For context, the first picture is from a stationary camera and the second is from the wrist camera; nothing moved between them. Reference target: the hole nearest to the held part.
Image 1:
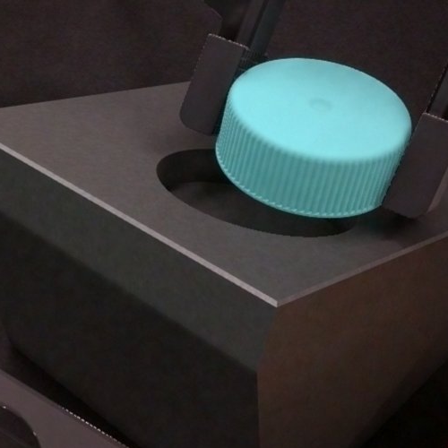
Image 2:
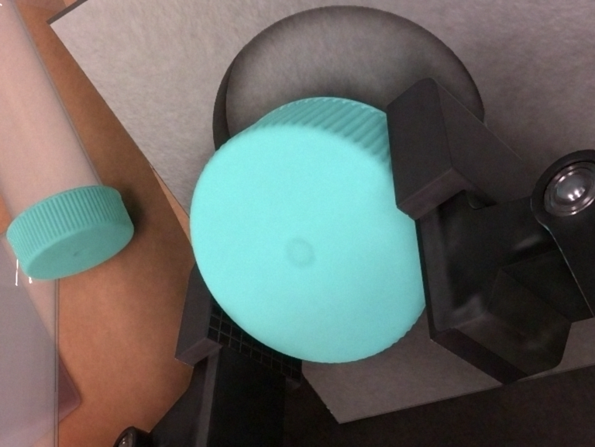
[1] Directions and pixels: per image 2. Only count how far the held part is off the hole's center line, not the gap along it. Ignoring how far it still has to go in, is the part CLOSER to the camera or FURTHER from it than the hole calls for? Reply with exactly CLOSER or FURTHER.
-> FURTHER
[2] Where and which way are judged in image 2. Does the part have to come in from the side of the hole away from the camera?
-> Yes
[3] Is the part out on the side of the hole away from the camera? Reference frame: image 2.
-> Yes
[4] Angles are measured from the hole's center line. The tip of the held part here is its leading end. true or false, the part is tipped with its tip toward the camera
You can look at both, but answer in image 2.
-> false
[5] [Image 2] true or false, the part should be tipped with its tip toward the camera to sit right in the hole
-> true
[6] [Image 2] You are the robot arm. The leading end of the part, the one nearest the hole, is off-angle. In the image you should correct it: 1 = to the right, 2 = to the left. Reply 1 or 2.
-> 2
